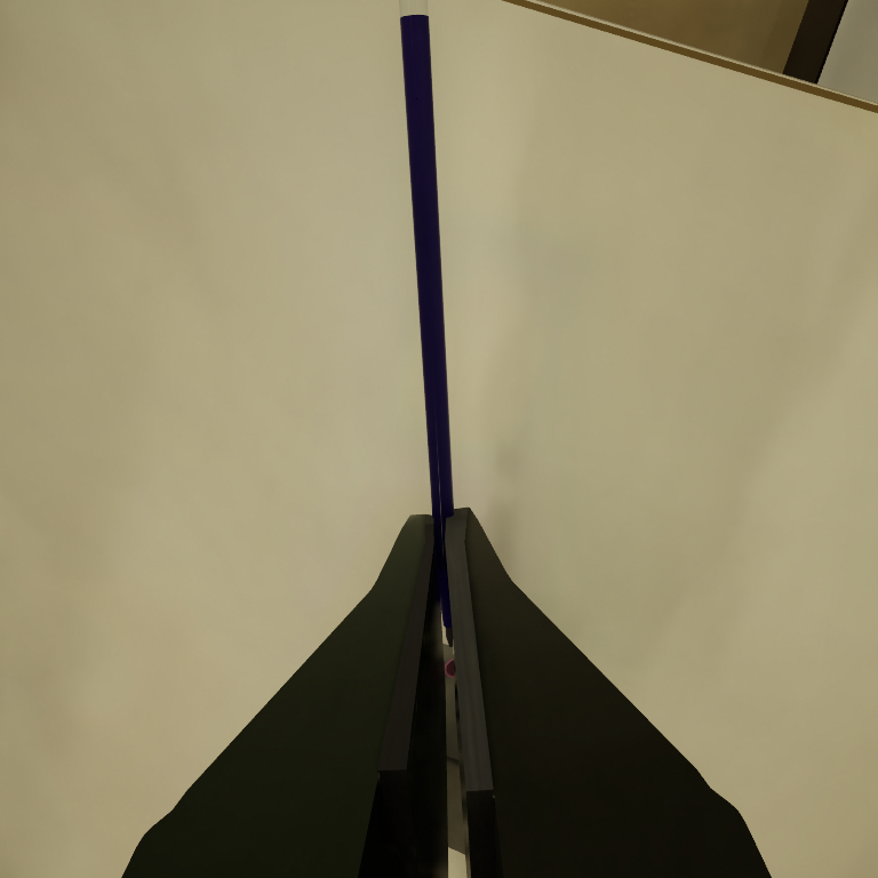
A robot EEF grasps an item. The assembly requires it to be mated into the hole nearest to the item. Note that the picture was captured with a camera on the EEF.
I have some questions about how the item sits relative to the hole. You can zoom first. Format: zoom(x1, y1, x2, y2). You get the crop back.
zoom(350, 530, 570, 750)
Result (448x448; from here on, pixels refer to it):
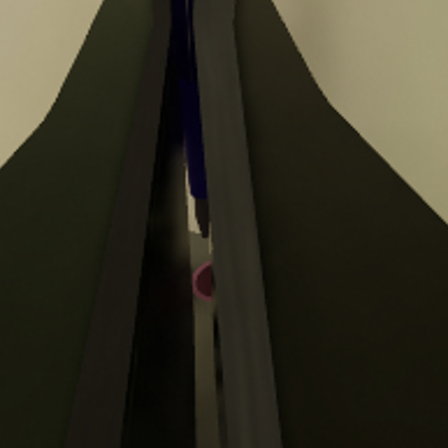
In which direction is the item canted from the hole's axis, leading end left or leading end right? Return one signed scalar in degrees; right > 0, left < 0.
-8
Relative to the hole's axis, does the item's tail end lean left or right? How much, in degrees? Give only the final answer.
right, 8 degrees
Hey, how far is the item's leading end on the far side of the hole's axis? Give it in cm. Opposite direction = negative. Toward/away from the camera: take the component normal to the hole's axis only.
-0.28
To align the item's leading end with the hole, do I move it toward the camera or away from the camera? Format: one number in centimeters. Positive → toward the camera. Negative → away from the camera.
-0.28
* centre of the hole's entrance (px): (219, 279)
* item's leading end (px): (205, 236)
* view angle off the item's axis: 50 degrees
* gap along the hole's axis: 0.84 cm
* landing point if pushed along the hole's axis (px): (220, 299)
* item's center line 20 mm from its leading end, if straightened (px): (165, 72)
